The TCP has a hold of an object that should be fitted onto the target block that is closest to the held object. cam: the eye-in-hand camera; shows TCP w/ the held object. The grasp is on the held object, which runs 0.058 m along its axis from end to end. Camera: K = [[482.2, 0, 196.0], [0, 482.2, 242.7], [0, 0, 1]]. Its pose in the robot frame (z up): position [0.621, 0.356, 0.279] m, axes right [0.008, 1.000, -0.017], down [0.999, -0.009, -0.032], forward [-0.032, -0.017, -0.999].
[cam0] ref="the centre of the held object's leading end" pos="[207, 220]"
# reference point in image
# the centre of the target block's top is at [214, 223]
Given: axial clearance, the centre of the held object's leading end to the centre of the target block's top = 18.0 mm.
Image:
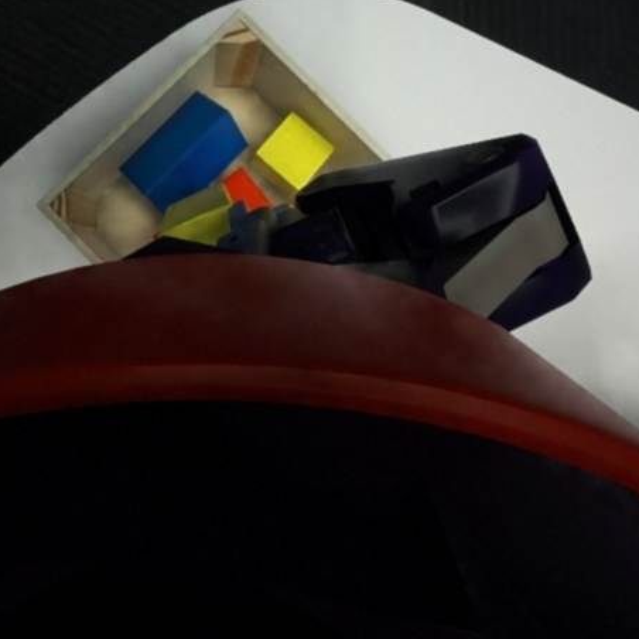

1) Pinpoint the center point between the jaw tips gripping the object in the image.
[208, 247]
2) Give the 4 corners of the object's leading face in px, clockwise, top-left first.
[166, 206], [222, 180], [248, 234], [193, 260]
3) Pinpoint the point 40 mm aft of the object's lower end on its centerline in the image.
[208, 241]
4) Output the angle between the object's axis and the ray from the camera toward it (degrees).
12 degrees
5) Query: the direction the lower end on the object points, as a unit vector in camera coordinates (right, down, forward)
[0.01, -0.24, 0.97]
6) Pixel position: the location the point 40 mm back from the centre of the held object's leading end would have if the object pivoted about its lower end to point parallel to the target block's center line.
[208, 212]
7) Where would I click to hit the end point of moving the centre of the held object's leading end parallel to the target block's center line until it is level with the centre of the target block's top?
[207, 223]
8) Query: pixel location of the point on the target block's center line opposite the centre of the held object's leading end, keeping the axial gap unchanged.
[214, 220]
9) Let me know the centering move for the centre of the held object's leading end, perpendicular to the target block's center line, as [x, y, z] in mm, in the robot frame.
[-0.1, 3.4, 0.0]
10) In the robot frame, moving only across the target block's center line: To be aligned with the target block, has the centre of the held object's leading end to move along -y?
No
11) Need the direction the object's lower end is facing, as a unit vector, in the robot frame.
[-0.28, 0.00, -0.96]
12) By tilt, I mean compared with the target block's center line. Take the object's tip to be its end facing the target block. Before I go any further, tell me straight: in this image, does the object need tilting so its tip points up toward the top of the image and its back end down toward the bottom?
No
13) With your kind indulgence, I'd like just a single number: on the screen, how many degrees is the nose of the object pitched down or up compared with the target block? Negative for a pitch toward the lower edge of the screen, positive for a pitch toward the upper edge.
+16°
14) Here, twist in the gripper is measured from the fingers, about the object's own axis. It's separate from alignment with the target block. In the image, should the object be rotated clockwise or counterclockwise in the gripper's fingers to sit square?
counterclockwise
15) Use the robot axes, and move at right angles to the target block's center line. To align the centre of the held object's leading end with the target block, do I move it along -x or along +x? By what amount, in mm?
0 mm
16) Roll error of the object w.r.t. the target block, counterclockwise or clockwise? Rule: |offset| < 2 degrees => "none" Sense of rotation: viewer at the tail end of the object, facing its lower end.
Clockwise
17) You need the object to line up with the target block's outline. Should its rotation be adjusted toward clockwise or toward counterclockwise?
It should be adjusted toward counterclockwise.
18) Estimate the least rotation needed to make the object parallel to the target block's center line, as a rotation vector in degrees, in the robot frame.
[0, -16, 0]
